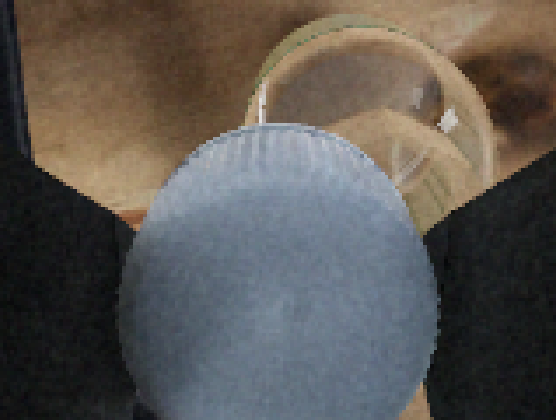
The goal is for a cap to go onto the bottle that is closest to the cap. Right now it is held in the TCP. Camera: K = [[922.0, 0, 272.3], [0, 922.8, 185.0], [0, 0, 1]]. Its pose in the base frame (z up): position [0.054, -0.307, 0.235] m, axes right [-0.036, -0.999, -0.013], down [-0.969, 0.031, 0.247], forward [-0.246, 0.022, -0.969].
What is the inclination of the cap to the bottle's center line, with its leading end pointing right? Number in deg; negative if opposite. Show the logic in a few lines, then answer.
Leading end at [277, 254]
20 mm back along its center line: [277, 314]
If it were straight, that would be at [276, 319]
The difference has a component of 2.5 px right
At about 10.2 px/mm, that's 2.5 / 10.2 = 0.2 mm
Its rear end leans asin(0.2 / 20) = 1° that way, so its leading end points left
Answer: -1
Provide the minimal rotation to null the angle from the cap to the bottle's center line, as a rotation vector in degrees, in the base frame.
[-1, -1, 0]
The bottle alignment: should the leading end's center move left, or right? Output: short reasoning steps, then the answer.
Leading end at [277, 254], bottle at [390, 233]
Gap along the axis ≈ 10.0 mm
Pushed straight on, it lands at [278, 229]
Its miss has a component of 109.9 px left
Scale that way ≈ 7.75 px/mm
Offset = 109.9 / 7.75 = 14.2 mm
Answer: Right
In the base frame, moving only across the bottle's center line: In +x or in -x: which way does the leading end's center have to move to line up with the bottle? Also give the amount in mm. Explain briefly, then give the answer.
Move right ≈ 14.2 mm, along [0.15, -0.99, 0.00]
Move away from the camera ≈ 3.1 mm, along [-0.99, -0.15, 0.00]
x: 14.2 × 0.15 + 3.1 × -0.99 = -0.9 mm
Answer: -x, 0.9 mm
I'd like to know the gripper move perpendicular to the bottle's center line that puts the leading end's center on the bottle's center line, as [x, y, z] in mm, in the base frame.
[-1.0, -14.5, 0.0]
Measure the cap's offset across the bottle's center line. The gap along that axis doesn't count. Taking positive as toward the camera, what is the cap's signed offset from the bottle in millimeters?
+3.1 mm
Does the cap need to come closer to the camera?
No.
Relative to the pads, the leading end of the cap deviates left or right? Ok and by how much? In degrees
Left, 1 degree
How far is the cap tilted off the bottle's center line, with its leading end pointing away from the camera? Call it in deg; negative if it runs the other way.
1
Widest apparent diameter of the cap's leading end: 267 px
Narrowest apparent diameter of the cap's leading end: 255 px
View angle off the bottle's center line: 18 degrees
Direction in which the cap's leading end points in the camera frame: [0.01, -0.22, 0.97]
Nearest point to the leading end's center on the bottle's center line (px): [399, 258]
